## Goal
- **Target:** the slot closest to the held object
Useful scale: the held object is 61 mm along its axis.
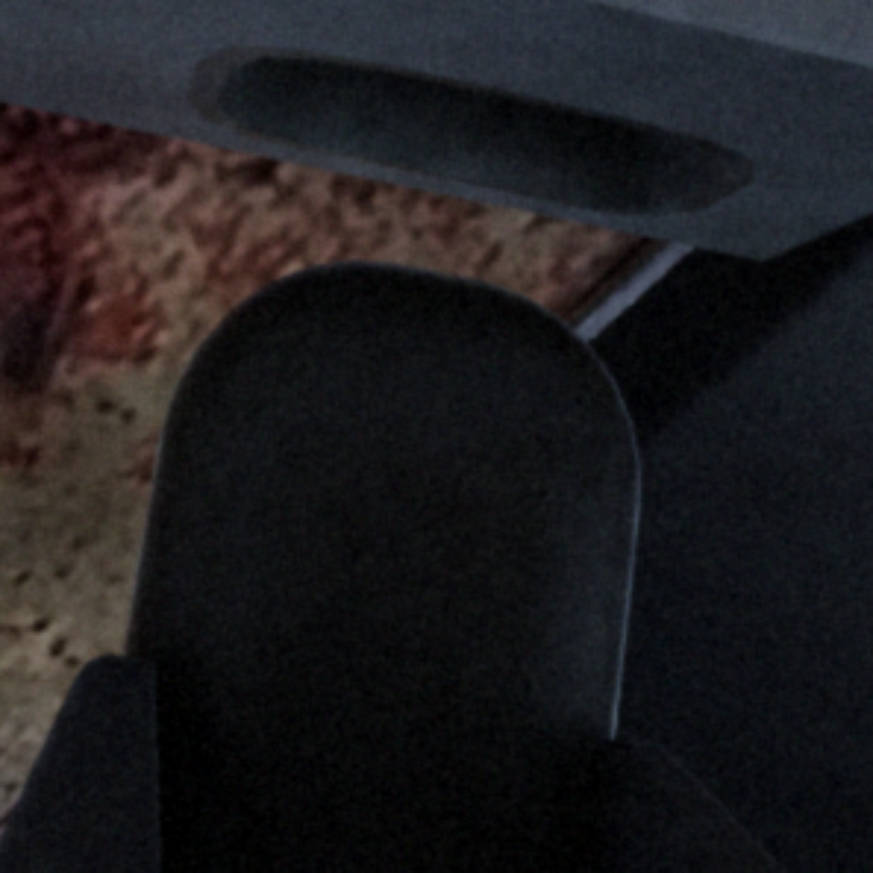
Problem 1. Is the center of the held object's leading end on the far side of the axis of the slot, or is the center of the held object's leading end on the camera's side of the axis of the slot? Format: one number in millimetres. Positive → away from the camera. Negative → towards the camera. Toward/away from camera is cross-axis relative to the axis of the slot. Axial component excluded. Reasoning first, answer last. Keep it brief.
Leading end at [427, 278], slot at [470, 138]
Gap along the axis ≈ 8.8 mm
Pushed straight in, it lands at [445, 143]
Its miss has a component of 7.6 px away from the camera
Scale that way ≈ 5.64 px/mm
Offset = 7.6 / 5.64 = 1.3 mm
=> +1.3

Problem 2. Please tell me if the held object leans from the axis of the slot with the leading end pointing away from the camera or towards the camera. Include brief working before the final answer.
If it were straight, the held object would be seen about 75° from end-on
It's seen about 77° from end-on
Its tail end leans 77 - 75 = 2° away from the camera, so its leading end points towards the camera
=> Towards

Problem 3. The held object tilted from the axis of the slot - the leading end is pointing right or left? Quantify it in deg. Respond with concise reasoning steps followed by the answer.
Leading end at [427, 278]
30 mm back along its center line: [355, 785]
If it were straight, that would be at [358, 787]
The difference has a component of 3.3 px left
At about 17.64 px/mm, that's 3.3 / 17.64 = 0.2 mm
Its tail end leans asin(0.2 / 30) = 0° that way
=> 0°
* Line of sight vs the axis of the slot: 69°
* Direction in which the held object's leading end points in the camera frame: [0.15, -0.97, 0.19]
